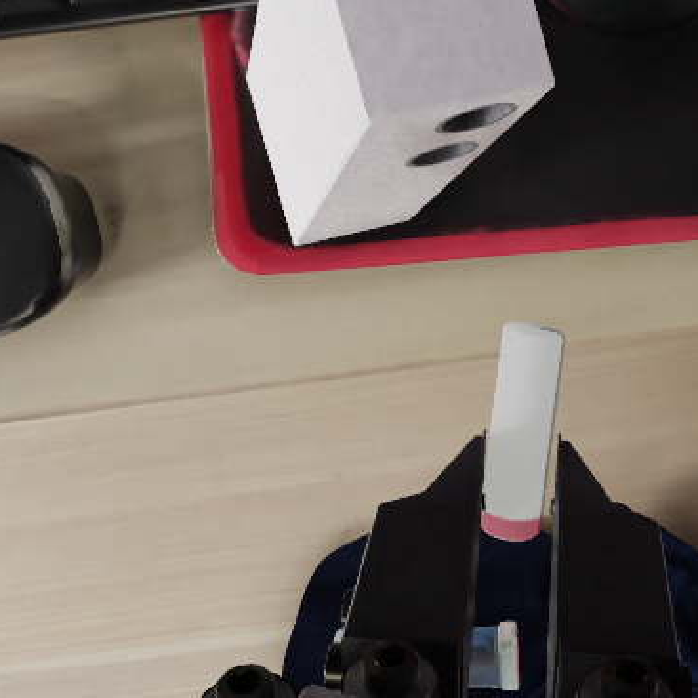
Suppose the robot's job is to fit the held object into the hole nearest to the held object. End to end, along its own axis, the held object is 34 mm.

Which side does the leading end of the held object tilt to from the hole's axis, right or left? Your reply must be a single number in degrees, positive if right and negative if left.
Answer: 22
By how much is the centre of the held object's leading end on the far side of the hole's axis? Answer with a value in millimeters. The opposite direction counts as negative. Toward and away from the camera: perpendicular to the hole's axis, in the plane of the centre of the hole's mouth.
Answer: 0.4
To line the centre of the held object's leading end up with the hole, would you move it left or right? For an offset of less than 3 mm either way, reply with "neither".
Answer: neither
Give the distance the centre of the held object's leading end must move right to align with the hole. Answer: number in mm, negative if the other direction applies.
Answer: -0.6
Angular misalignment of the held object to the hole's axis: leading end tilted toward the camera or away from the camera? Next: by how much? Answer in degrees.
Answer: 0 degrees
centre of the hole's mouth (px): [476, 118]
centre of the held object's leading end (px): [534, 323]
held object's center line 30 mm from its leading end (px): [511, 510]
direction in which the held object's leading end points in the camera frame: [0.12, -0.99, -0.10]
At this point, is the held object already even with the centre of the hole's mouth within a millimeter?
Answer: no
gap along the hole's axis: 32.9 mm
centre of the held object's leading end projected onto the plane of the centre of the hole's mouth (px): [479, 118]
